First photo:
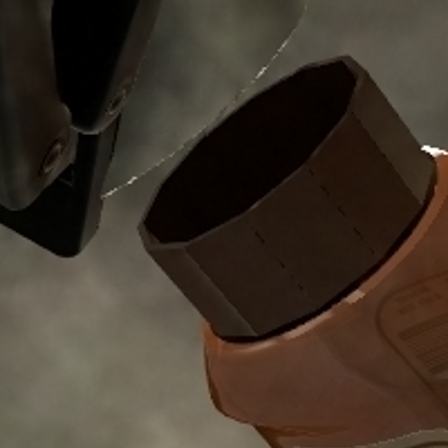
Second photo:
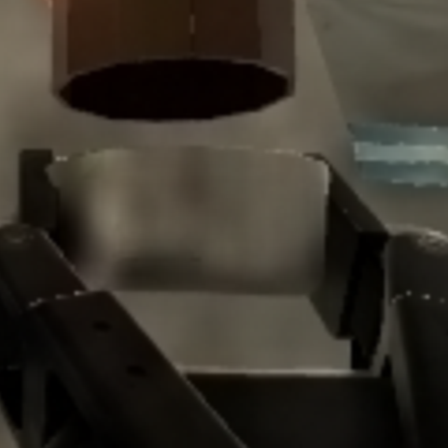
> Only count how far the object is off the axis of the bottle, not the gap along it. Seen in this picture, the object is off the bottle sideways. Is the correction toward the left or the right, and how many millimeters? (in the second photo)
Toward the left, 2.2 mm
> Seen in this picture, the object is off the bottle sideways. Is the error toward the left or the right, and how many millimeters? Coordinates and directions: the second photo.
Toward the right, 2.2 mm
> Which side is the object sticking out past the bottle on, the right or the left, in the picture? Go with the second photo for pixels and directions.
right
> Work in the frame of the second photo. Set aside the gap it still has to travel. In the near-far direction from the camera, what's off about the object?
It's too far from the camera.
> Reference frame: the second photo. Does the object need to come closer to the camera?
Yes.
